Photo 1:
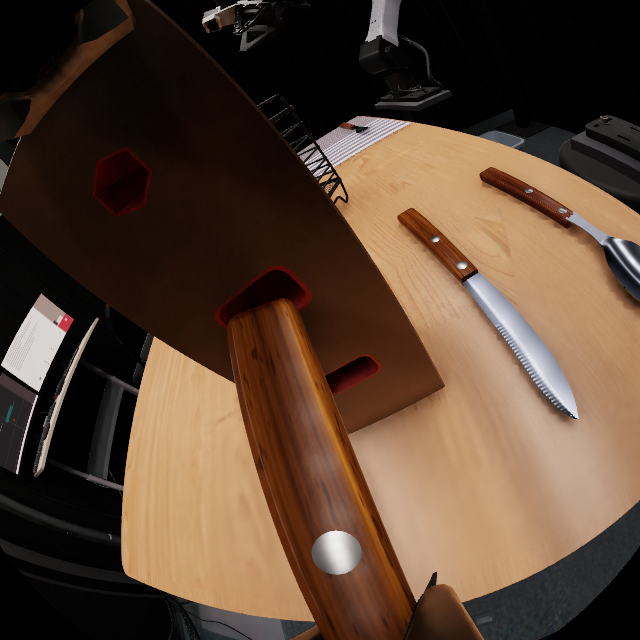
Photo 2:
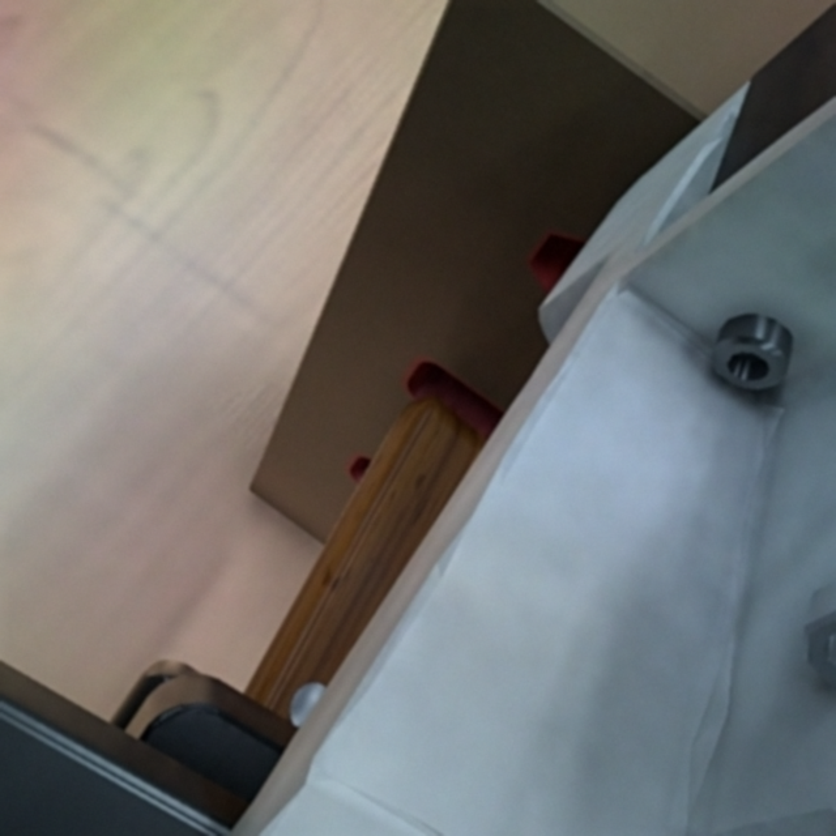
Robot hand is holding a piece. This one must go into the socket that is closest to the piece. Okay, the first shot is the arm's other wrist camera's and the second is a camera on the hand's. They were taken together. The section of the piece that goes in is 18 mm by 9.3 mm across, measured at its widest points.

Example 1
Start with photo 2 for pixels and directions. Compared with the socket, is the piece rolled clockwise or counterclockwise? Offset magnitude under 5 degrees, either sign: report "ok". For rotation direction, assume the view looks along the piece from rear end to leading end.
Clockwise
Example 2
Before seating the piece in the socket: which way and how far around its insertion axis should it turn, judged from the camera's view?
counterclockwise 24°
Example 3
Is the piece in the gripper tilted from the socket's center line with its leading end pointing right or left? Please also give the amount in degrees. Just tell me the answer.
6 degrees left
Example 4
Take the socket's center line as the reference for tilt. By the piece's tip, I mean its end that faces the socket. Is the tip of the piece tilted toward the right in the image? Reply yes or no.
no
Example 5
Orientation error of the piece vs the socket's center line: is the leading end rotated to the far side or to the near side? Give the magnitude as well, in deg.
7 degrees to the near side
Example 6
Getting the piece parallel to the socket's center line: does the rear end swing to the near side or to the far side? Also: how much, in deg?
7 degrees to the near side
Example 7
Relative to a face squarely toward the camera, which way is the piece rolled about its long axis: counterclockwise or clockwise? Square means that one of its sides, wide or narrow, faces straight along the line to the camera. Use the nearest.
Clockwise
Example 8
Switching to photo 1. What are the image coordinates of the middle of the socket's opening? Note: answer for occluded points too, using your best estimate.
(262, 307)
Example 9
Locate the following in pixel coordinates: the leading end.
(260, 312)
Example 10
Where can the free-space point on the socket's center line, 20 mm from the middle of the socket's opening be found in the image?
(265, 368)
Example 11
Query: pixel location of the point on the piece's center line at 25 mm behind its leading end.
(284, 396)
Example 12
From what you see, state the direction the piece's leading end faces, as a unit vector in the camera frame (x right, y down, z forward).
[-0.33, -0.68, 0.65]
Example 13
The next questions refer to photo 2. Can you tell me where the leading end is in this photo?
(457, 417)
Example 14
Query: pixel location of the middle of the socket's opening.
(464, 410)
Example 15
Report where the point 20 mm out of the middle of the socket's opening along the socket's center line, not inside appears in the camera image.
(406, 493)
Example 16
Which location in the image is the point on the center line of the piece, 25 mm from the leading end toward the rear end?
(391, 536)
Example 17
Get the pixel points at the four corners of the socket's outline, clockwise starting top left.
(424, 354), (531, 433), (501, 462), (401, 389)
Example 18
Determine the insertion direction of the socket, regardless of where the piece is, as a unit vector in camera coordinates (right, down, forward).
[0.52, -0.70, 0.49]
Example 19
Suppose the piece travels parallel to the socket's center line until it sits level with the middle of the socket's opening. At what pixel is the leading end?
(463, 409)
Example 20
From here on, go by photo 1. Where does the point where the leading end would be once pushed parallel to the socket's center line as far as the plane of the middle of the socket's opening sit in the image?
(260, 307)
